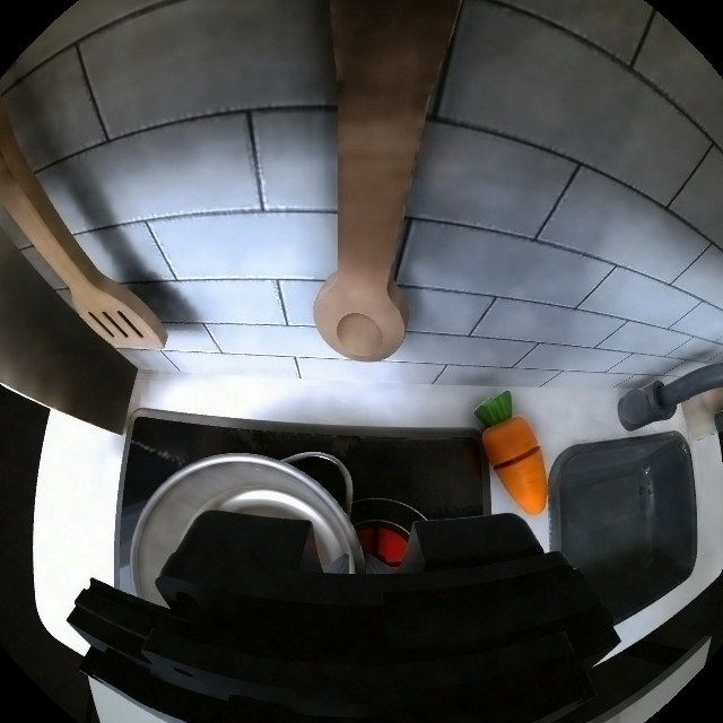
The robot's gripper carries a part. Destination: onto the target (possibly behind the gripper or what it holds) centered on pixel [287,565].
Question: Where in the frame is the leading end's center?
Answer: (262, 571)
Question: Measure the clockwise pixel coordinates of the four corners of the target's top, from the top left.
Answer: (135, 415), (479, 436), (477, 668), (122, 634)
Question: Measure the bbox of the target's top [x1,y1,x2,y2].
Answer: [122, 415, 479, 668]
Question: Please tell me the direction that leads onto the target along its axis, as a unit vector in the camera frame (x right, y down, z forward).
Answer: [-0.07, 0.43, 0.90]
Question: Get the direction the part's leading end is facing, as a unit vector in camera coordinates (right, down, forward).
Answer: [-0.02, 0.60, 0.80]
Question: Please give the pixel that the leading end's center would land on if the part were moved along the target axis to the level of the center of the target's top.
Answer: (267, 567)
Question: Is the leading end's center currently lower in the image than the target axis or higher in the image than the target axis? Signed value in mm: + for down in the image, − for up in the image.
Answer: 3
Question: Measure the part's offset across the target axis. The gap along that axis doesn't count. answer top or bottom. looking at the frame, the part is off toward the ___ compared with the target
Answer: bottom
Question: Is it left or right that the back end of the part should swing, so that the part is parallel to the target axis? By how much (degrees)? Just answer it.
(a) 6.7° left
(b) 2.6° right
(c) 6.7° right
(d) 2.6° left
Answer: b
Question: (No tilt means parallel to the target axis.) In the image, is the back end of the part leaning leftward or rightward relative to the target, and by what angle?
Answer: Leftward, 2.6°
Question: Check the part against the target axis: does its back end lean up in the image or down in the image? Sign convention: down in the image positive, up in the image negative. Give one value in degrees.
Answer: -11.7
